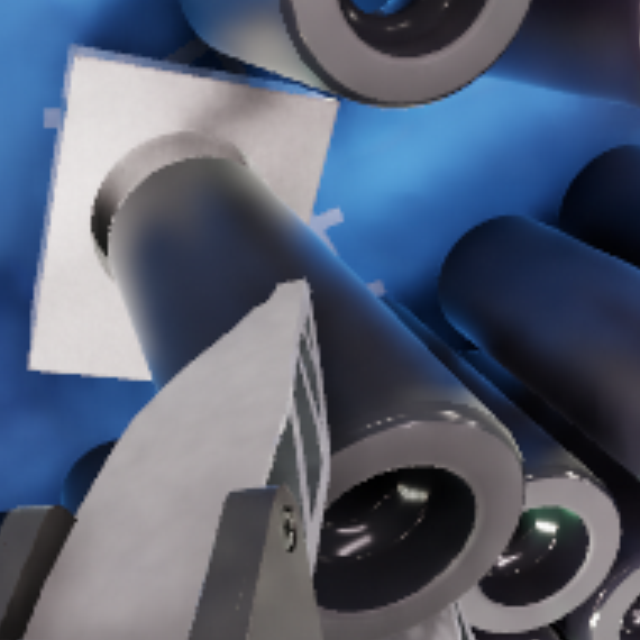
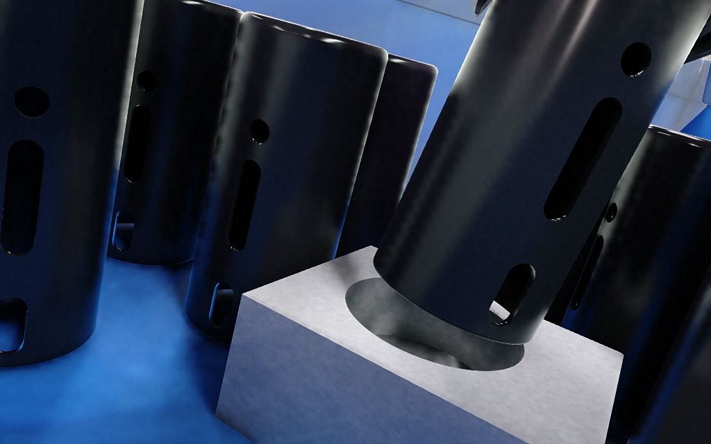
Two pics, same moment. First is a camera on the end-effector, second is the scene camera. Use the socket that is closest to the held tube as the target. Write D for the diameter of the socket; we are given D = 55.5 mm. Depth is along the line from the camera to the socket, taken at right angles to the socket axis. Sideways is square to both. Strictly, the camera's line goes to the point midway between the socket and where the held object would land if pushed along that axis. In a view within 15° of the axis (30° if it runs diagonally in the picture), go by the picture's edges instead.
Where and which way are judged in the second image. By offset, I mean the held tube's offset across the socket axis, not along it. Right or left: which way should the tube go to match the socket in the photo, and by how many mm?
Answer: Left, 3 mm
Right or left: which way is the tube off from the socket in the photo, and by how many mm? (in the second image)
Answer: Right, 3 mm
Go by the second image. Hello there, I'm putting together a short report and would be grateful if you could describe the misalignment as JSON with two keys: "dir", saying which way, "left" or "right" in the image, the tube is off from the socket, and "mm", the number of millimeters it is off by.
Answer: {"dir": "right", "mm": 3}
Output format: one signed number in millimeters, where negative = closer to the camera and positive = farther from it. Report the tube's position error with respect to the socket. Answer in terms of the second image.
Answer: 2
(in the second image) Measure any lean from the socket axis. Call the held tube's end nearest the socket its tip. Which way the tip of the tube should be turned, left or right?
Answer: It should be turned to the right.
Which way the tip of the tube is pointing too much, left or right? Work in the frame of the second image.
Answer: It points too much to the left.
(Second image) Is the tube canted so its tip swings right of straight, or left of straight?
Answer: Left
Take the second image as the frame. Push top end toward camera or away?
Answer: toward
